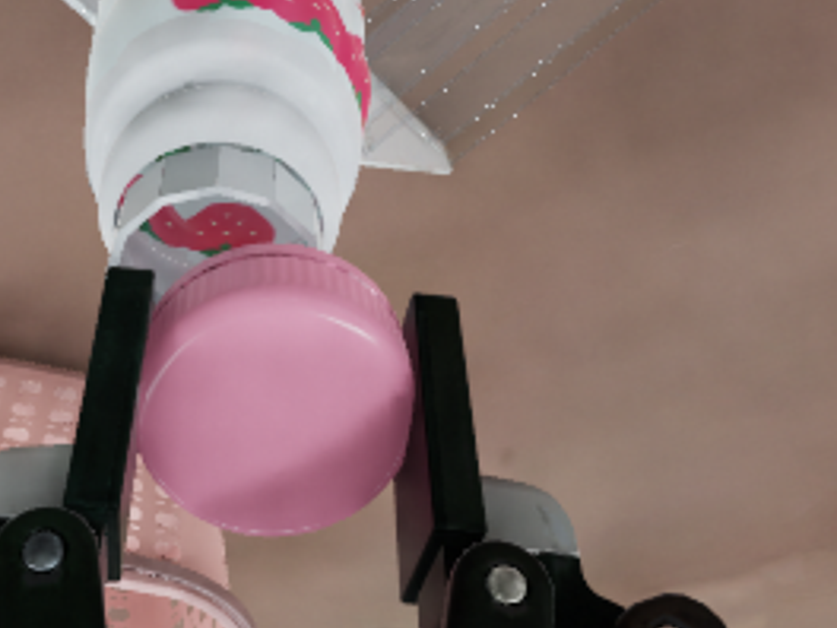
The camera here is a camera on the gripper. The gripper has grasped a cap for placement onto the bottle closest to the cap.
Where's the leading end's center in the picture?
[273, 365]

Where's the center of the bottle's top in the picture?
[216, 281]

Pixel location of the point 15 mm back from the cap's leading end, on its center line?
[275, 419]

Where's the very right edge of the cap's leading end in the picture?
[405, 365]

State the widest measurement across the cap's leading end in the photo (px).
265 px

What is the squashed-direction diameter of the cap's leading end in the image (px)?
233 px

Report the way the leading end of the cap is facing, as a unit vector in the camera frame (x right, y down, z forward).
[-0.05, -0.33, 0.94]

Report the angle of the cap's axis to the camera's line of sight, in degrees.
30°

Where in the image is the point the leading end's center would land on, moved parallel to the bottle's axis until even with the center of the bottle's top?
[272, 320]

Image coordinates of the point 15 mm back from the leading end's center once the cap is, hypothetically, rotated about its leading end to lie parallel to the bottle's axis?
[275, 435]

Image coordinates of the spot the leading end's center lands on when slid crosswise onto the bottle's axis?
[213, 324]

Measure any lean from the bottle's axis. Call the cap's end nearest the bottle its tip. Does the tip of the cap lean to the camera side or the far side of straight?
It leans to the far side, by 10°.

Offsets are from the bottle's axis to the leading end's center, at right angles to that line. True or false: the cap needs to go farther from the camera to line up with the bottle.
False

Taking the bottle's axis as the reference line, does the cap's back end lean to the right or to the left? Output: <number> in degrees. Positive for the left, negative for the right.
0

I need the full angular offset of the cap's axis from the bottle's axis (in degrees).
10°
